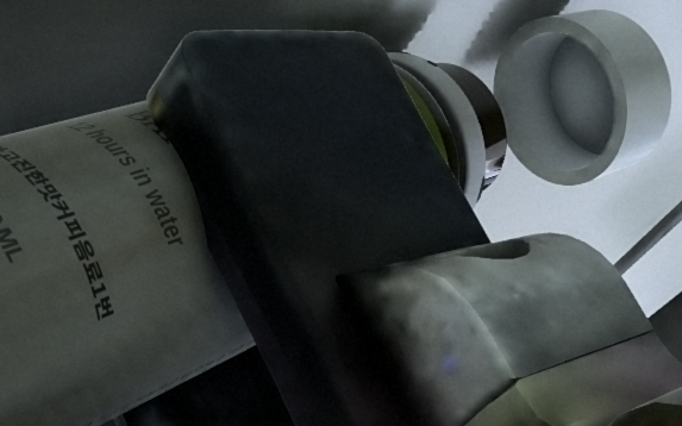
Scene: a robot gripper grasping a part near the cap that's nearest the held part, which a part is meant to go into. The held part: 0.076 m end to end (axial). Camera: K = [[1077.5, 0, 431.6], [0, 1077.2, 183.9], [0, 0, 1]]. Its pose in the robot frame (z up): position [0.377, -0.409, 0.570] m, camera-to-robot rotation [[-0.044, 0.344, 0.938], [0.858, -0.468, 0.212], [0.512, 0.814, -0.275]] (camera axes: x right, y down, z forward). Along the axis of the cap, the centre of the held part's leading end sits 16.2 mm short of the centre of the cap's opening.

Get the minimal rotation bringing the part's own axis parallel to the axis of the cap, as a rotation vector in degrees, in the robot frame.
[6, -3, 6]
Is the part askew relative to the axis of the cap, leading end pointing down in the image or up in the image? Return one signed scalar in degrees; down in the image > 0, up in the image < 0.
-3.4
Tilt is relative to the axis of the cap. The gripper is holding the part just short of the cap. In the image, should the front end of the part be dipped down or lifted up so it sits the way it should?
down
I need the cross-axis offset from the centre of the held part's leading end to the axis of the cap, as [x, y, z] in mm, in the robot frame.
[-2.4, 1.5, 1.4]
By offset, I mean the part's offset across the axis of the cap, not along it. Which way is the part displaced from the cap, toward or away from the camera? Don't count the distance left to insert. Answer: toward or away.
away
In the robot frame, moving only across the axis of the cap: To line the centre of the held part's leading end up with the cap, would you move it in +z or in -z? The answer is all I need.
+z
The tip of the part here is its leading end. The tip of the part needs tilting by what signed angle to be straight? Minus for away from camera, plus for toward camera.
+8.5°
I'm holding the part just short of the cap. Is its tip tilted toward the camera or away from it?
Away from the camera.
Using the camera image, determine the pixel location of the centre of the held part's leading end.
[450, 130]
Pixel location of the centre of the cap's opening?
[556, 102]
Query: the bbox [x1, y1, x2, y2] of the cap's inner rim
[504, 32, 613, 170]
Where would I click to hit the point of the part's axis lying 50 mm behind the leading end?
[102, 261]
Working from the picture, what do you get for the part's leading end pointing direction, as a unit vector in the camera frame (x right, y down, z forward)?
[0.59, -0.26, 0.77]
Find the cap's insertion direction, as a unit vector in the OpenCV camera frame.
[0.71, -0.22, 0.67]
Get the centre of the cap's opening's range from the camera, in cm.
13.8 cm
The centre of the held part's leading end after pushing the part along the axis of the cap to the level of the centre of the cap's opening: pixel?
[538, 106]
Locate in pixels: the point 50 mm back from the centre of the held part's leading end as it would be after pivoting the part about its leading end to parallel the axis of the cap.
[51, 238]
